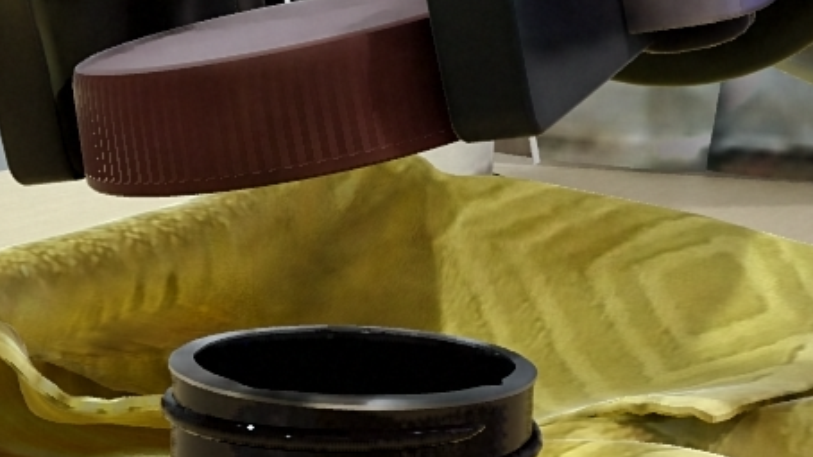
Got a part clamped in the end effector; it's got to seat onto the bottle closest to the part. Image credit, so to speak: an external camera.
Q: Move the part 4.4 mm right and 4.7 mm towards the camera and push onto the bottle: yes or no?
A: No. That move goes the wrong way. Tilt the part's top 12° right and 4° away from the camera, pivoting on its leading end. Move the part 4.4 mm right and 4.7 mm away from the camera. Then guide it straight on.
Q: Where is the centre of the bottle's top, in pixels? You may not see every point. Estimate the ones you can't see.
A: (351, 359)
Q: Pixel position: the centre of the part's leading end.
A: (309, 138)
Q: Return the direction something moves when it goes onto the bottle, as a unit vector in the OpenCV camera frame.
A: [-0.02, 1.00, 0.10]
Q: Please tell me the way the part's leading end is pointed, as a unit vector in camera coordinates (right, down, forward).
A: [0.20, 0.97, 0.15]
